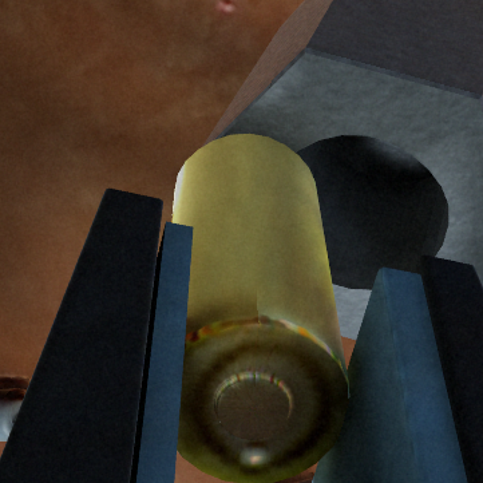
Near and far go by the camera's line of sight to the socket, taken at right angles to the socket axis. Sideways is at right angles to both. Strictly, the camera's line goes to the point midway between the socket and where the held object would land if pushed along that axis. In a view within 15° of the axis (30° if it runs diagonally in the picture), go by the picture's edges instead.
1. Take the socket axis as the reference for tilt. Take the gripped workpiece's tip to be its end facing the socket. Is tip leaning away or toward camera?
away
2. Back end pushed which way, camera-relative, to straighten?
Away from the camera.
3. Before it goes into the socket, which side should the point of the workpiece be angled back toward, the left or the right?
It should be angled back toward the right.
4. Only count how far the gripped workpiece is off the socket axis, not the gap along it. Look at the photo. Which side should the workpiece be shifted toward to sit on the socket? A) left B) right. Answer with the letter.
B
